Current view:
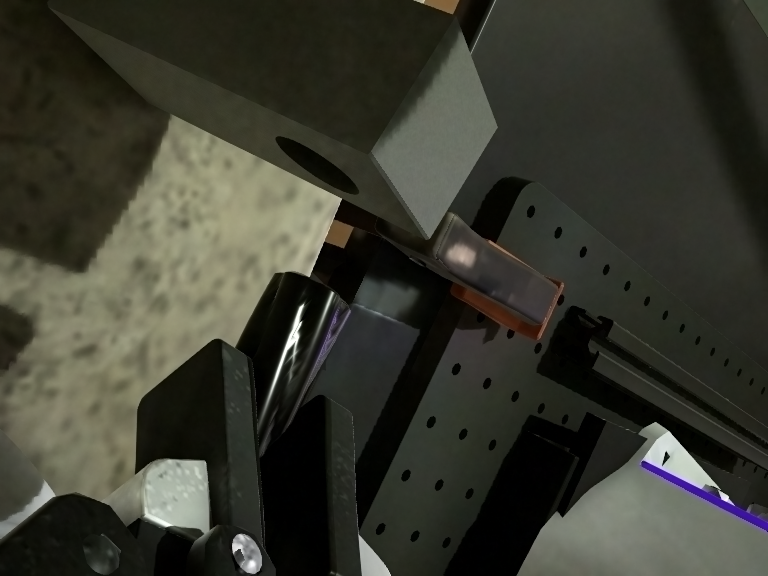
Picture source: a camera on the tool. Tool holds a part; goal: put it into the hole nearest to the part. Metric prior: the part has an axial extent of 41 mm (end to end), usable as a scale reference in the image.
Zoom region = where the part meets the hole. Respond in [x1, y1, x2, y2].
[250, 70, 630, 450]
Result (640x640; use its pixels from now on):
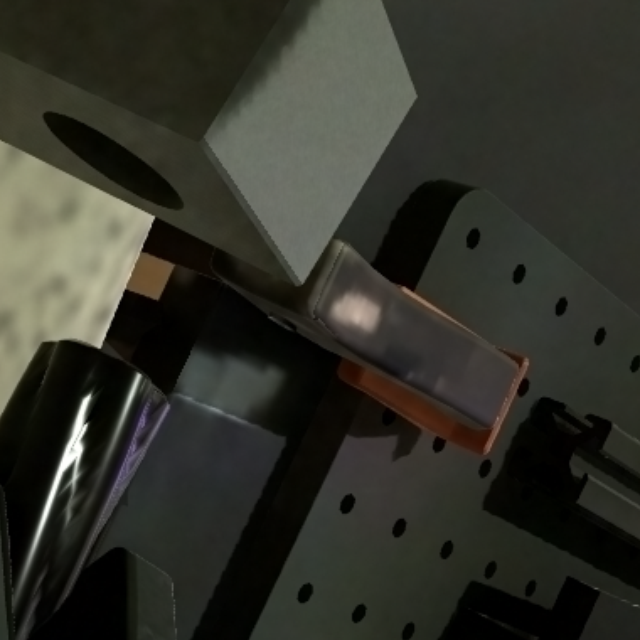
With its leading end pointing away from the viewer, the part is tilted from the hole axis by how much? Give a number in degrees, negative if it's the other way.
10
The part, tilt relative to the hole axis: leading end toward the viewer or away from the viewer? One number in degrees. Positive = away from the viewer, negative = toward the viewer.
10
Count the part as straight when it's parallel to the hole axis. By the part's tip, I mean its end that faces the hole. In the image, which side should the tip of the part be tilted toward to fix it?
Right
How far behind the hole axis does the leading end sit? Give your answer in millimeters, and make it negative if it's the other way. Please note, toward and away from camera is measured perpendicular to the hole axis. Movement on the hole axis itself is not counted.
2.0
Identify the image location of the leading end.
(108, 369)
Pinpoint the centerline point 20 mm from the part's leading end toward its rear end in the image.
(21, 532)
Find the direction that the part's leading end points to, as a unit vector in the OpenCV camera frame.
[0.43, -0.85, 0.30]
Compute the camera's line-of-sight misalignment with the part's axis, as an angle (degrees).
75 deg
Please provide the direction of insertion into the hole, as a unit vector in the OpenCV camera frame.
[0.52, -0.85, 0.13]
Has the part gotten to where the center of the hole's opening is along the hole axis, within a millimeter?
No
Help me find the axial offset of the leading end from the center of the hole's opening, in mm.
19.2 mm
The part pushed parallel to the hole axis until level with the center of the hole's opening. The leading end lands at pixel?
(200, 222)
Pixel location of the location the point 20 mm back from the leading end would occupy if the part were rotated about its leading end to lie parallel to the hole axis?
(9, 528)
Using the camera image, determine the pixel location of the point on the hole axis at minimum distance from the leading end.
(18, 311)
